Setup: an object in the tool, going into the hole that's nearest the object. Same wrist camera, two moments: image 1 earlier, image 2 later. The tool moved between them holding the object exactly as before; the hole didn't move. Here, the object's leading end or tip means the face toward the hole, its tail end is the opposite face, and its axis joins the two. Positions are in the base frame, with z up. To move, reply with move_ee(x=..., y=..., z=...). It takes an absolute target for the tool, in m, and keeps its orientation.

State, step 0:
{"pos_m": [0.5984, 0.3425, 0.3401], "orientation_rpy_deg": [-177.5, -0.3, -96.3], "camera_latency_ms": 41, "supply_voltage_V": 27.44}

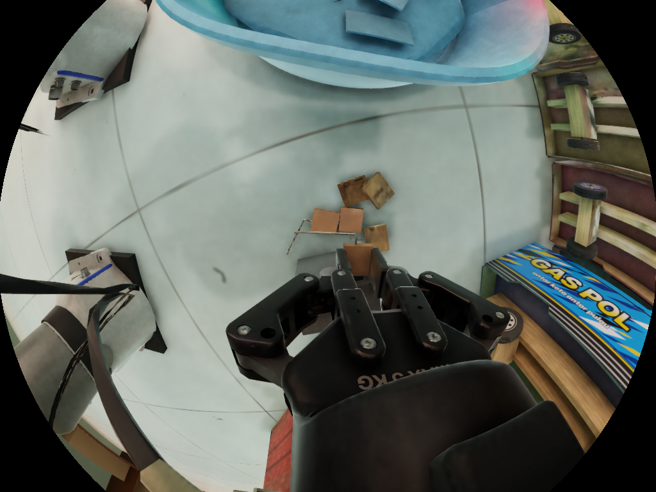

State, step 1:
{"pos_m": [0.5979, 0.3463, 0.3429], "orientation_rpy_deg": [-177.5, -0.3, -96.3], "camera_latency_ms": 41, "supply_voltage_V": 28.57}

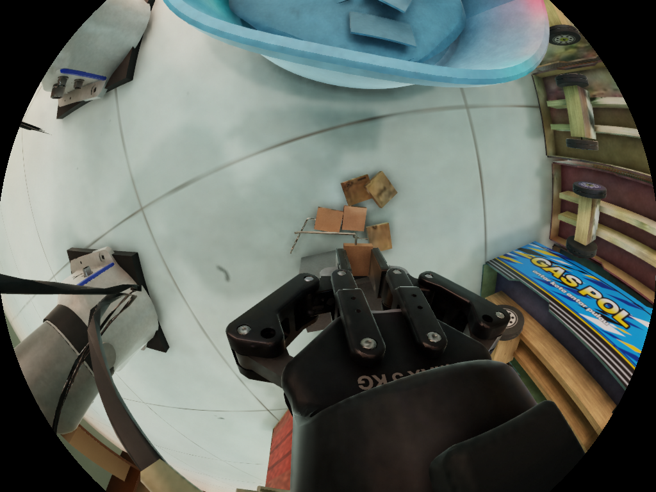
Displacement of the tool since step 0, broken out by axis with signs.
[-0.0005, 0.0038, 0.0028]
